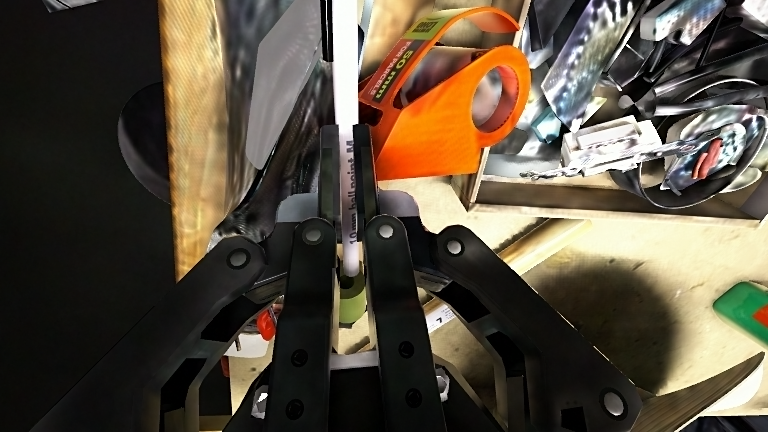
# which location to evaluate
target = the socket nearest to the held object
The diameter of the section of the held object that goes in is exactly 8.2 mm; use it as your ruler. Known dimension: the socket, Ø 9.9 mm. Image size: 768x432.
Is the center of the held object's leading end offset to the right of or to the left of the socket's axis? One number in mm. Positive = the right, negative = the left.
+3
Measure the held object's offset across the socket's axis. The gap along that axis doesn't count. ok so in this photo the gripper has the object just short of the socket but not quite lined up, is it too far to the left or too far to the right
too far to the right
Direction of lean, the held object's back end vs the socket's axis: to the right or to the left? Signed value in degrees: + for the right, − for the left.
+0.9
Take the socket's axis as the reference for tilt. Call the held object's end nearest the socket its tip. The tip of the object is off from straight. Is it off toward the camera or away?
toward
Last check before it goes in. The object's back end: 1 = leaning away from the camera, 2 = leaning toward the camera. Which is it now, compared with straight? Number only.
1
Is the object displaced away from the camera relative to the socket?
No
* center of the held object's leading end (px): x=351, y=271
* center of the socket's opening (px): x=345, y=281
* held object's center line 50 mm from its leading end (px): x=349, y=193
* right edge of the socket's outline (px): x=354, y=281
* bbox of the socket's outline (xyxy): [337, 274, 354, 289]
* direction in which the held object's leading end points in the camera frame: [-0.05, 0.78, 0.63]
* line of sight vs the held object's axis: 40.4°
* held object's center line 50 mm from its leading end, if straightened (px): x=347, y=198
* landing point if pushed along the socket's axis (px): x=352, y=286
